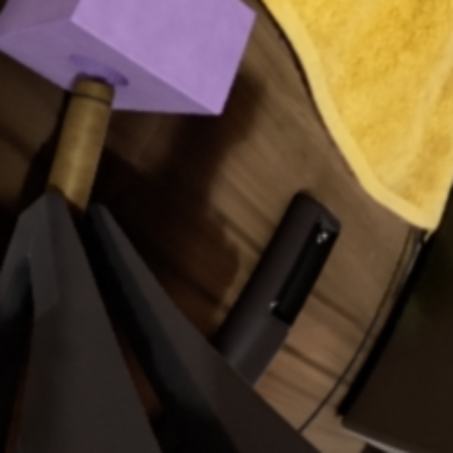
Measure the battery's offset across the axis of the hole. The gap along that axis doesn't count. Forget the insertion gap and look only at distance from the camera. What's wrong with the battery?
Too far from the camera.
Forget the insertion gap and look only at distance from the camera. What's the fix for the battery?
Move it toward the camera.
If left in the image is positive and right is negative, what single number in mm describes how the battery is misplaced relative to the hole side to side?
-1 mm
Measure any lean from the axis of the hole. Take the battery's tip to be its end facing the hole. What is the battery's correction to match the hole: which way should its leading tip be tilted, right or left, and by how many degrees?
Right, 10 degrees
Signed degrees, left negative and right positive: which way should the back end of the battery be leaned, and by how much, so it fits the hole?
-10°
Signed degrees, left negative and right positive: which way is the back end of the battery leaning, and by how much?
+10°
